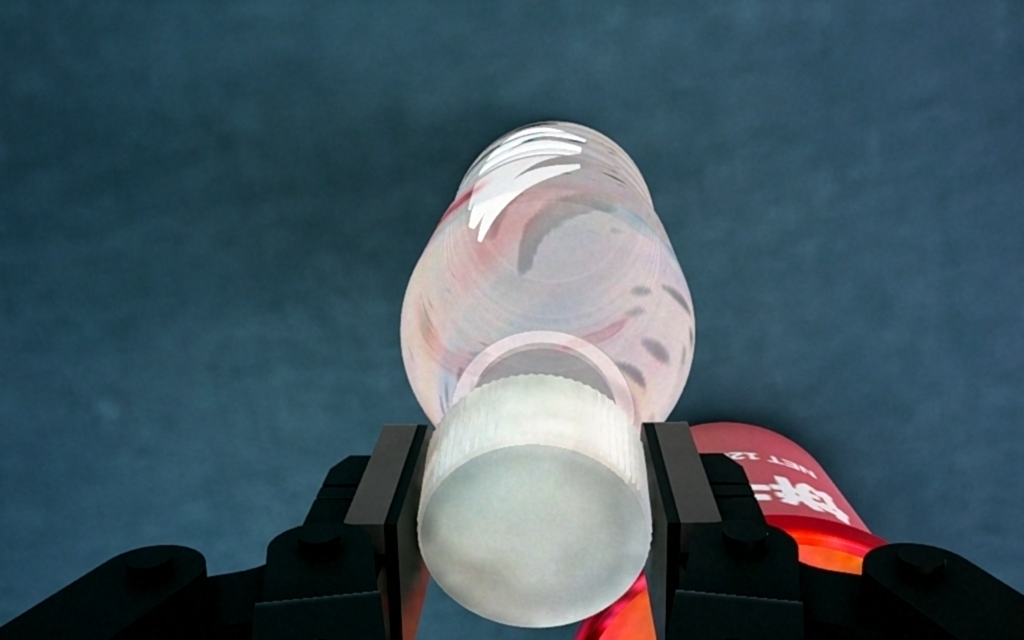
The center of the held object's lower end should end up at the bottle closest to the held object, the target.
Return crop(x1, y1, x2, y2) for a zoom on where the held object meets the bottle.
crop(290, 190, 740, 640)
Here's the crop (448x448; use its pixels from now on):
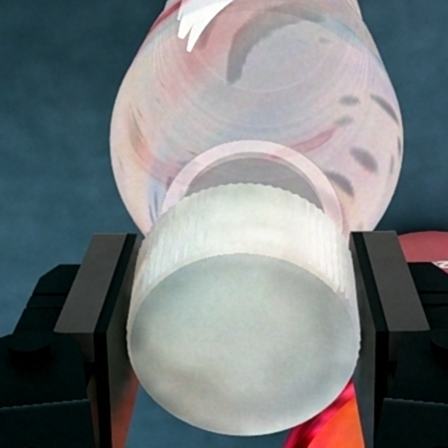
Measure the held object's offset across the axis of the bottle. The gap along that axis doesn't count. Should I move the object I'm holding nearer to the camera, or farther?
I should move it farther.
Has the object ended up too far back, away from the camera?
No
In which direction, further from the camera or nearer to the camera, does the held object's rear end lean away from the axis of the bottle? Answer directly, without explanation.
Further
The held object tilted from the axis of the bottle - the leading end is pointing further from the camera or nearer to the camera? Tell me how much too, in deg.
Nearer, 10.9 deg
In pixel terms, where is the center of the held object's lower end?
(244,276)
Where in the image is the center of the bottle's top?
(251,228)
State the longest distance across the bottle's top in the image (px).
183 px
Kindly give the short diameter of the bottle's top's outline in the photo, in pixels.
170 px
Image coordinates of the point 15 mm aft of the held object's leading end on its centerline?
(243,337)
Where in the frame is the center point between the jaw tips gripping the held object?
(245,307)
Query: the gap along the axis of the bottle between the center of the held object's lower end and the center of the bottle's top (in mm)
28.7 mm
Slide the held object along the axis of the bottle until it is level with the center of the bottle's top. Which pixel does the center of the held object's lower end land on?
(248,211)
